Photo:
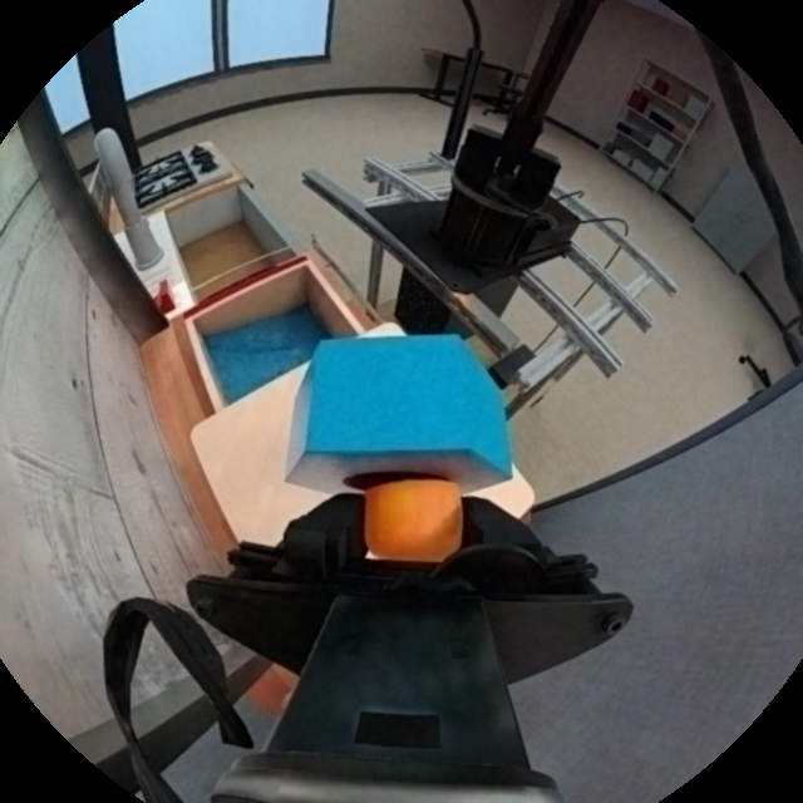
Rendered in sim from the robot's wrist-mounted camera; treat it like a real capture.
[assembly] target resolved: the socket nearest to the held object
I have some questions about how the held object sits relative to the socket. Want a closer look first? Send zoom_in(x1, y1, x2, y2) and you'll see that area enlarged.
zoom_in(290, 400, 500, 610)
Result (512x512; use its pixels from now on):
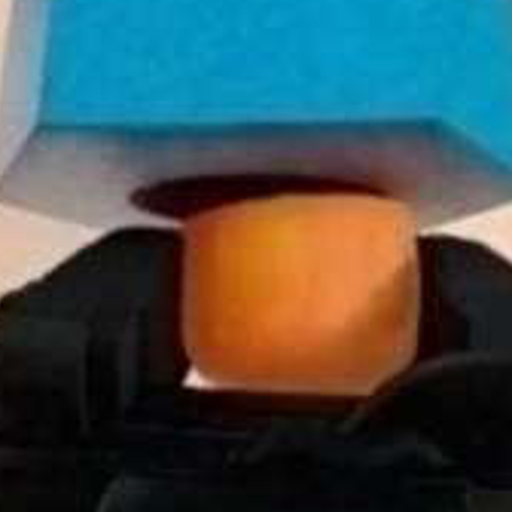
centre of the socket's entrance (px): (258, 205)
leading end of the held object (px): (294, 211)
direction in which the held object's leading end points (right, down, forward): [-0.06, -0.89, 0.44]
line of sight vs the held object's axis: 79 degrees
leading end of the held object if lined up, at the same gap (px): (258, 214)
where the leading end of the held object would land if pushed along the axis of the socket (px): (294, 202)
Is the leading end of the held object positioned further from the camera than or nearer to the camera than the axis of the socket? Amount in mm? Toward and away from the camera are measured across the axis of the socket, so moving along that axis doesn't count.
Unclear from this view: somewhere between 8.0 mm nearer and 2.0 mm further. A closer look or another angle would help.
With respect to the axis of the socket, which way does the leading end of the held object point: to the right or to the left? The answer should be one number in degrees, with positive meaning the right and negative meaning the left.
-3
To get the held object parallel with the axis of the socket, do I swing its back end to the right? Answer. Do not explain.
no
